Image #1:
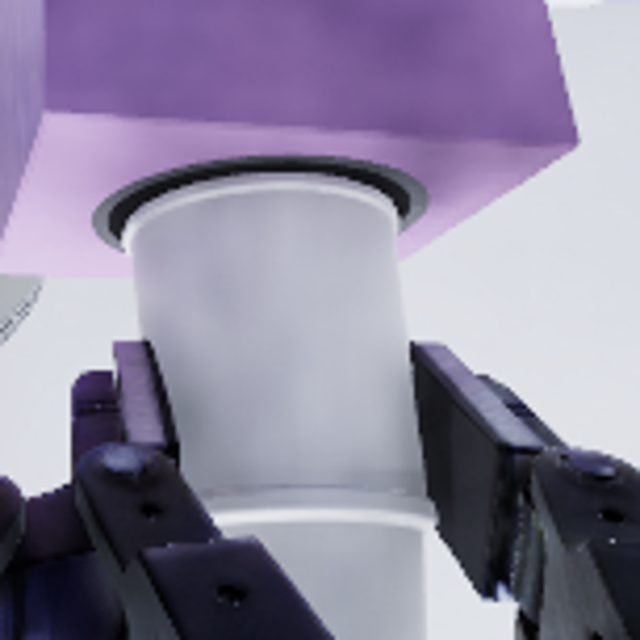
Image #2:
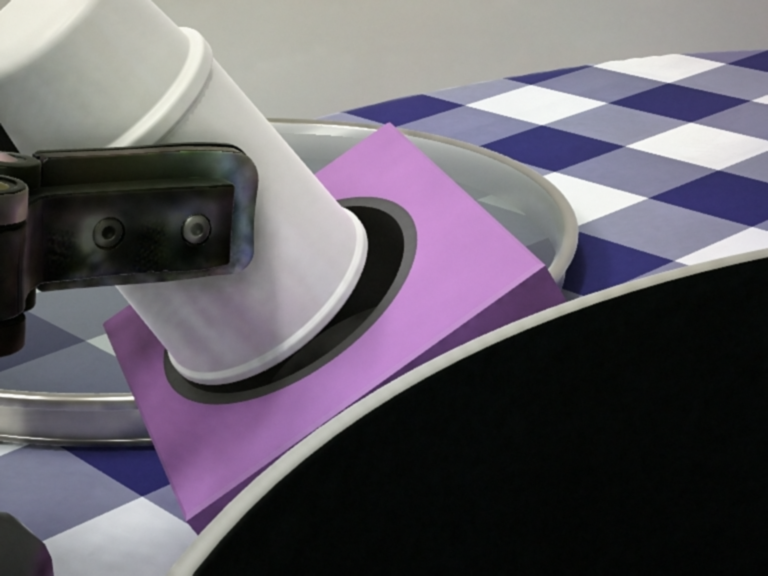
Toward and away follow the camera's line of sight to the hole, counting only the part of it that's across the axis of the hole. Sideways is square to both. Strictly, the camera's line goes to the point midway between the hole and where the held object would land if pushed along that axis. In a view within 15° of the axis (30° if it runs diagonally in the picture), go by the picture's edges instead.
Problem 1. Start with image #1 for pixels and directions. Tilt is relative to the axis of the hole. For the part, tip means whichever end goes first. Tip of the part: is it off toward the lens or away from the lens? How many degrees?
Away from the lens, 3°

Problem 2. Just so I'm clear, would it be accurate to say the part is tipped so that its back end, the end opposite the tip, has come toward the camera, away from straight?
Yes

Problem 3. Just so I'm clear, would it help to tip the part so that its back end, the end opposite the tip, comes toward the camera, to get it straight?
No

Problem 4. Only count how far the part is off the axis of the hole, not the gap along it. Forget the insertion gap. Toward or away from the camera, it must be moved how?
Away from the camera

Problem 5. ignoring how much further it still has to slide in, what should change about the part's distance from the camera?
make it farther

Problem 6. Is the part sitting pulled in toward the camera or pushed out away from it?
Pulled in toward the camera, 3.0 mm.
